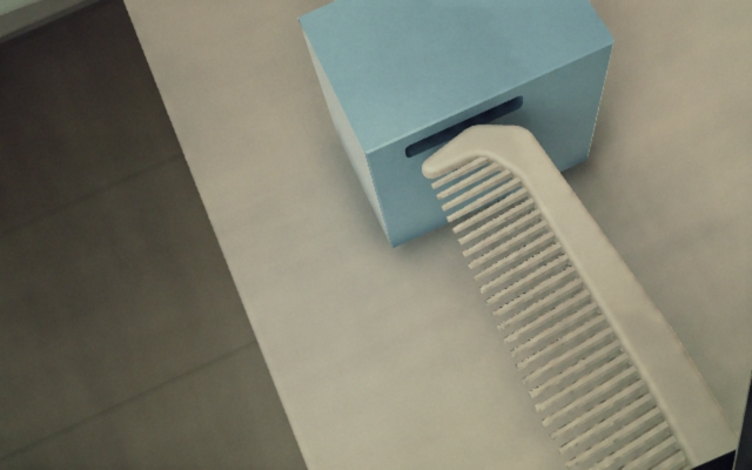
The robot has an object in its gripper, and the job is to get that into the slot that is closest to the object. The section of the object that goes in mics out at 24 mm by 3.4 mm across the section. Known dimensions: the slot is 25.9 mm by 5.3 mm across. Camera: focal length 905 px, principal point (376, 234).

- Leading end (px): (468, 129)
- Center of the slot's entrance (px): (464, 126)
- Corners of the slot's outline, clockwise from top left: (404, 147), (523, 93), (522, 107), (406, 159)
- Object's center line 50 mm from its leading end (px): (589, 352)
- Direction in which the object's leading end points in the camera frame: [-0.37, -0.81, 0.46]
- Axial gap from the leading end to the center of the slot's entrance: 2 mm
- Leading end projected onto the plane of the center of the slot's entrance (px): (463, 120)
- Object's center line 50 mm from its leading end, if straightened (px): (594, 356)
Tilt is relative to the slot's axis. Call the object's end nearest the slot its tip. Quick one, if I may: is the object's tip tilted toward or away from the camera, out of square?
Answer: Away
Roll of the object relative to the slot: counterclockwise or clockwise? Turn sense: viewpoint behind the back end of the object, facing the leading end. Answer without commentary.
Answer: Clockwise
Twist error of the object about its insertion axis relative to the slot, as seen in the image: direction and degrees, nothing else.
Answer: clockwise 6°
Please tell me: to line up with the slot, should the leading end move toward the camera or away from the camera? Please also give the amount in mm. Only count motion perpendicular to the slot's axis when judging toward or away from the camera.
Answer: Away, 3 mm
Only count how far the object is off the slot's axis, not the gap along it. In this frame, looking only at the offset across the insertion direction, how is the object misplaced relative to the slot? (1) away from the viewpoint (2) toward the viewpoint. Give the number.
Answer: 2
